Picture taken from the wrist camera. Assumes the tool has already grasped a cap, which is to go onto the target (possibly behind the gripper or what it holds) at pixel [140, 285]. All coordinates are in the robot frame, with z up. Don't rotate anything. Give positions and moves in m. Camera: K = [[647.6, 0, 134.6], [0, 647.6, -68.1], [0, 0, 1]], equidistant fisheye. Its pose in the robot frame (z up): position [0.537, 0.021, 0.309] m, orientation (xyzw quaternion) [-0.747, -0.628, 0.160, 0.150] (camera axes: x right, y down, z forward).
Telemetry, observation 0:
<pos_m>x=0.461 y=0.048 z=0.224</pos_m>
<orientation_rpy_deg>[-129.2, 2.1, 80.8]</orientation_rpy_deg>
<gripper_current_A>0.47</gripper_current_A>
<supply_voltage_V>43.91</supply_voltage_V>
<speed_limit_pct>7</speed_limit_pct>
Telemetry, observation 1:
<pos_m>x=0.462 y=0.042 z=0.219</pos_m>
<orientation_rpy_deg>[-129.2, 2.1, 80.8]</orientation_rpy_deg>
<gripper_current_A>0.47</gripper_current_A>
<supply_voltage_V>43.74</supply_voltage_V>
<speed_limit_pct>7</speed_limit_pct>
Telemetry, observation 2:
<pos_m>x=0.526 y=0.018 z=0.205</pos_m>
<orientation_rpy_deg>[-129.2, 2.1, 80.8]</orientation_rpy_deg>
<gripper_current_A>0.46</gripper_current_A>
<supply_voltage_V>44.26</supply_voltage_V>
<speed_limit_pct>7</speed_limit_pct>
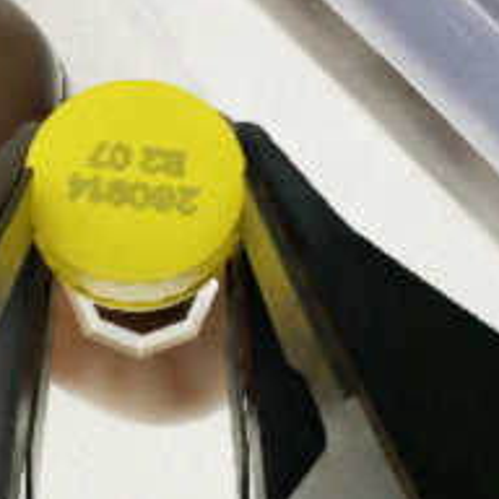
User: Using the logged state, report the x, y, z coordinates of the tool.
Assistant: x=0.526 y=0.018 z=0.205

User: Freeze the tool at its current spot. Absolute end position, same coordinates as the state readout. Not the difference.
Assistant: x=0.526 y=0.018 z=0.205

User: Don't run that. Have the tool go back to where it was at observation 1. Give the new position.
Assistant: x=0.462 y=0.042 z=0.219

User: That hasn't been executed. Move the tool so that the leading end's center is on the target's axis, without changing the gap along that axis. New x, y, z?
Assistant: x=0.539 y=0.016 z=0.205
